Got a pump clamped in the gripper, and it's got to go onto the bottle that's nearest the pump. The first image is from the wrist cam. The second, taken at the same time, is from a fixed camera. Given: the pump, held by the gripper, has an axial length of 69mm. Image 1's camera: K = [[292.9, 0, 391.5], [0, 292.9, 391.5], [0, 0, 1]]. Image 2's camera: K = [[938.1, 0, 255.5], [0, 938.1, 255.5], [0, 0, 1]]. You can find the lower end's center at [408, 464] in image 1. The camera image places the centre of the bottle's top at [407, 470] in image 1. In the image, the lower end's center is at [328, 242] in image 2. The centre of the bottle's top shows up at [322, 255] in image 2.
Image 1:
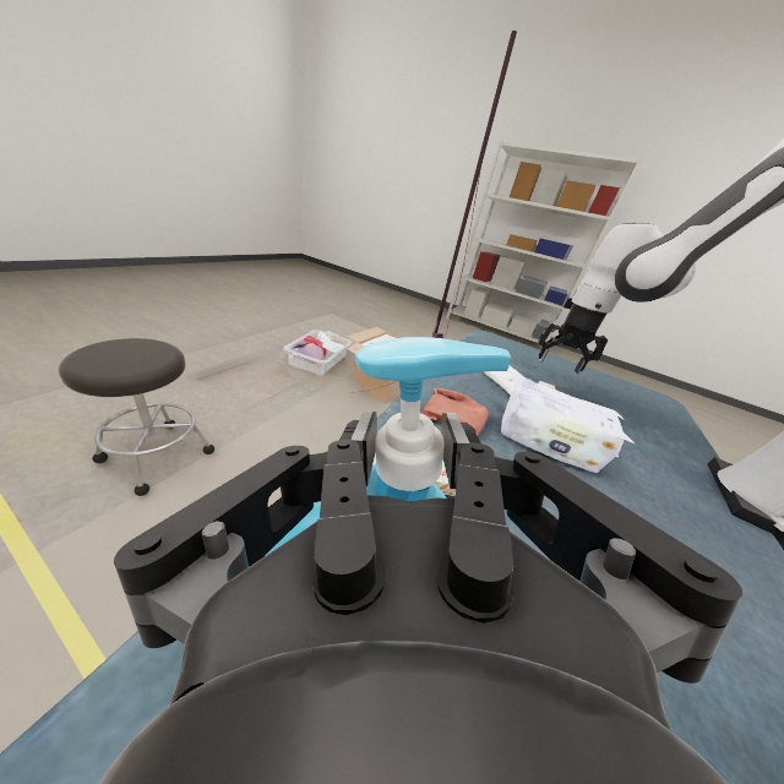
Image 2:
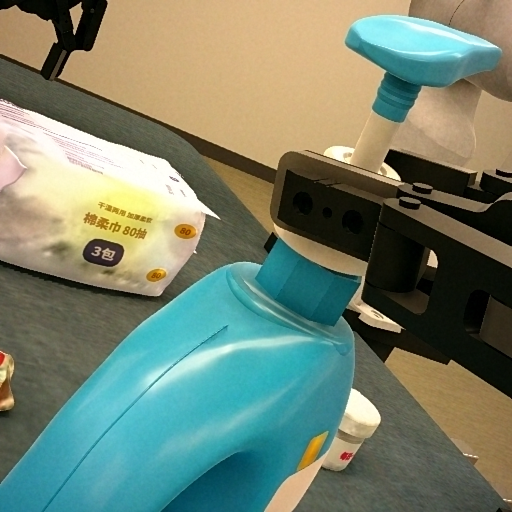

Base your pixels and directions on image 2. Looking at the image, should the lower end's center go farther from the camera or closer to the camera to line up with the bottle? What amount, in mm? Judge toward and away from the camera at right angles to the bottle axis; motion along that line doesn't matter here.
0.2 mm farther

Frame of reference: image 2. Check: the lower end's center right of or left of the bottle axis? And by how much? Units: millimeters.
0.3 mm left

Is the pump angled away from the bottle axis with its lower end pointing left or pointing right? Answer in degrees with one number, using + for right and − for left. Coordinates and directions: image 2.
6.0

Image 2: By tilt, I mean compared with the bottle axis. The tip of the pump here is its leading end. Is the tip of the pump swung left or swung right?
It's swung right.

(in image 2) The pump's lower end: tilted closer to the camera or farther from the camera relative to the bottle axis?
farther
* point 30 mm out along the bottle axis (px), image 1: [420, 428]
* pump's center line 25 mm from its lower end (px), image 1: [409, 427]
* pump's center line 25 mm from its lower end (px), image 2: [362, 170]
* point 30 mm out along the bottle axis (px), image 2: [373, 170]
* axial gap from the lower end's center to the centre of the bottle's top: 4.3 mm
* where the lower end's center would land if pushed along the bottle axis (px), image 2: [321, 254]
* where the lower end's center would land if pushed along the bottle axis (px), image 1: [407, 470]

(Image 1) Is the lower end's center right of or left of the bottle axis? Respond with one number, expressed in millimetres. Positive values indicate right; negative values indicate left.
-0.4

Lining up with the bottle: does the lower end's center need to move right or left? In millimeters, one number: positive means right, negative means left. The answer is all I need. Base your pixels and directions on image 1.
0.4
